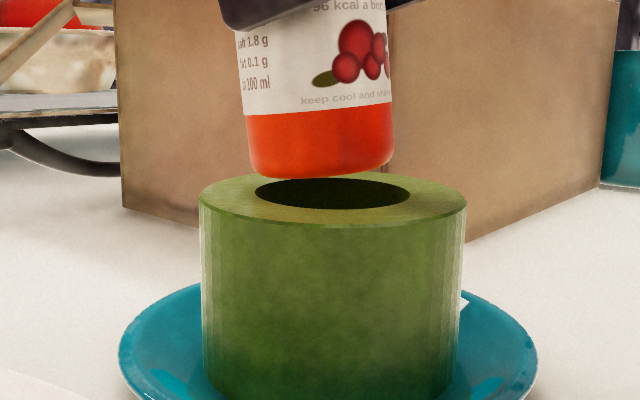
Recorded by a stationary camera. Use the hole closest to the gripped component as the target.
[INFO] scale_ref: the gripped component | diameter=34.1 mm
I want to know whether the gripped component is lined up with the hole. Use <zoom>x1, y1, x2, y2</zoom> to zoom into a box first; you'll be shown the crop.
<zoom>220, 10, 500, 290</zoom>
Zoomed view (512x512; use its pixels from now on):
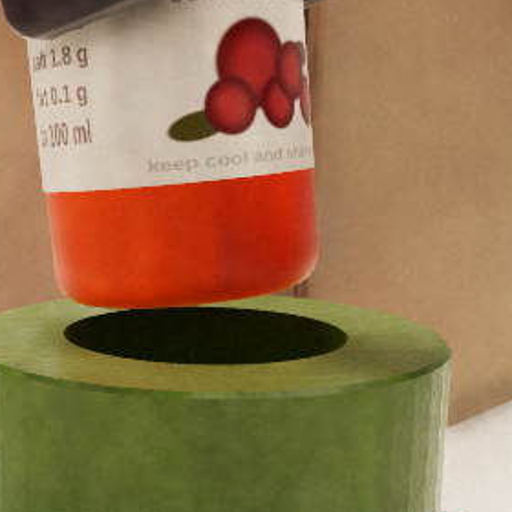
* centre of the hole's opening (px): (205, 332)
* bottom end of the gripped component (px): (188, 292)
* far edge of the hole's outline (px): (205, 306)
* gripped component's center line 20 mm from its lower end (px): (174, 134)
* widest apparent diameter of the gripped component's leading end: 248 px
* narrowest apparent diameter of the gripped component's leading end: 33 px
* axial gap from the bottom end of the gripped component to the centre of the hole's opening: 4.7 mm
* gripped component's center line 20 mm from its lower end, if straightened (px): (191, 133)
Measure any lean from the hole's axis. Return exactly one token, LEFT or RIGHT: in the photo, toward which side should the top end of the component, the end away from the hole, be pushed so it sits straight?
RIGHT
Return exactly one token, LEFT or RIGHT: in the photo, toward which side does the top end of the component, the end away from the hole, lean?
LEFT
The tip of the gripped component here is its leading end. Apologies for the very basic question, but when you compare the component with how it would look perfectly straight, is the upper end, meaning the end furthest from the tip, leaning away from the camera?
Yes
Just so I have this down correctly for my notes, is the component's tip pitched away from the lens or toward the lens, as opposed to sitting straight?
Toward
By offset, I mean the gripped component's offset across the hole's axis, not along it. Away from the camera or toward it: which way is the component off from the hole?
away
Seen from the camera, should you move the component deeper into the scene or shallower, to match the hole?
Shallower
